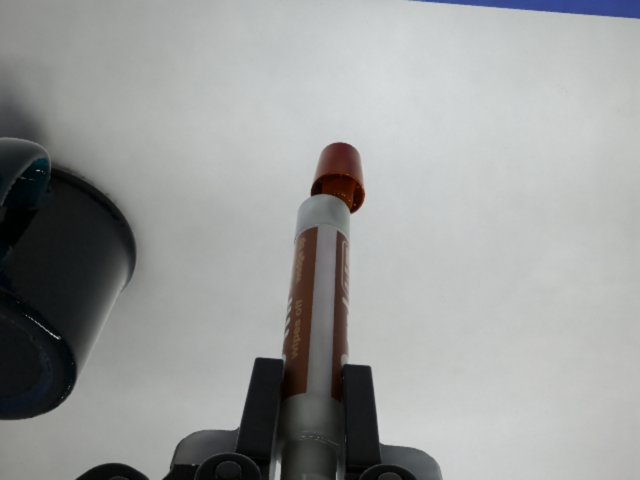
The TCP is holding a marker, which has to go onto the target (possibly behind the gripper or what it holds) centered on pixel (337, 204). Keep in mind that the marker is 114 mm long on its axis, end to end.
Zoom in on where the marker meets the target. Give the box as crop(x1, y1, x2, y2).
crop(270, 170, 410, 310)
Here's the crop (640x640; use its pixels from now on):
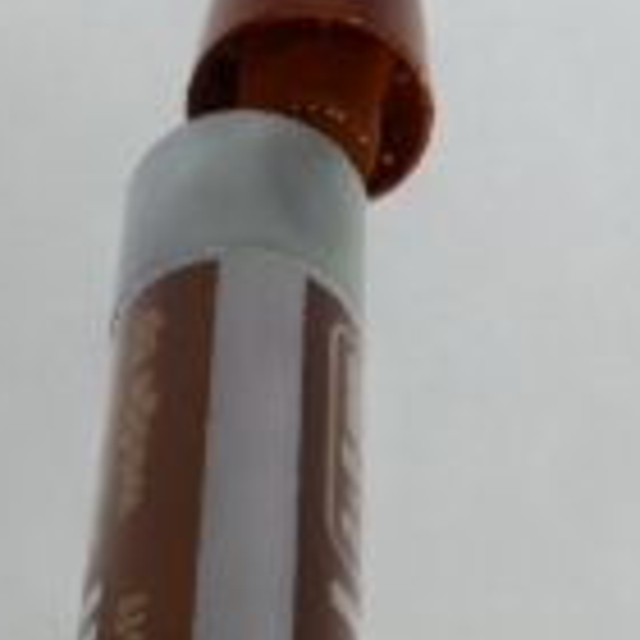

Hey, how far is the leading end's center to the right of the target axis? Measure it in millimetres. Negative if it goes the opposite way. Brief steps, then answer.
Leading end at x=246, y=210, target at x=306, y=155
Gap along the axis ≈ 2.5 mm
Pushed straight on, it lands at x=248, y=190
Its miss has a component of 55.7 px to the left
Scale that way ≈ 13.9 px/mm
Offset = 55.7 / 13.9 = 4.0 mm
Final answer: -4.0

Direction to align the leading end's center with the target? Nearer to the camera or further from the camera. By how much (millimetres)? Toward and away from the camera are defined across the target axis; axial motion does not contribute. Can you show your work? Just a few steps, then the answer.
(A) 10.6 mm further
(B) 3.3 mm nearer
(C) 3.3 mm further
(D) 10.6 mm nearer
Leading end at x=246, y=210, target at x=306, y=155
Gap along the axis ≈ 2.5 mm
Pushed straight on, it lands at x=248, y=190
Its miss has a component of 38.2 px further from the camera
Scale that way ≈ 11.47 px/mm
Offset = 38.2 / 11.47 = 3.3 mm
Final answer: B

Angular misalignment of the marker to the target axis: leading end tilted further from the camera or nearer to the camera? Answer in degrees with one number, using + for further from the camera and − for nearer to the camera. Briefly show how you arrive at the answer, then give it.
If it were straight, the marker would be seen about 35° from end-on
It's seen about 36° from end-on
Its back end leans 36 - 35 = 1° further from the camera, so its leading end points nearer to the camera
Final answer: -1

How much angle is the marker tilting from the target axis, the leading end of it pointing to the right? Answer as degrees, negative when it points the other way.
-1

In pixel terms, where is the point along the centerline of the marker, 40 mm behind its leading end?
x=223, y=587

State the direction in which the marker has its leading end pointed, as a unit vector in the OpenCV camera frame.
[0.04, -0.61, 0.79]

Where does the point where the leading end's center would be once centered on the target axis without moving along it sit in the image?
x=305, y=175

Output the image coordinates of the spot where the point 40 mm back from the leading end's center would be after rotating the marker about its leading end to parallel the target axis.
x=216, y=583
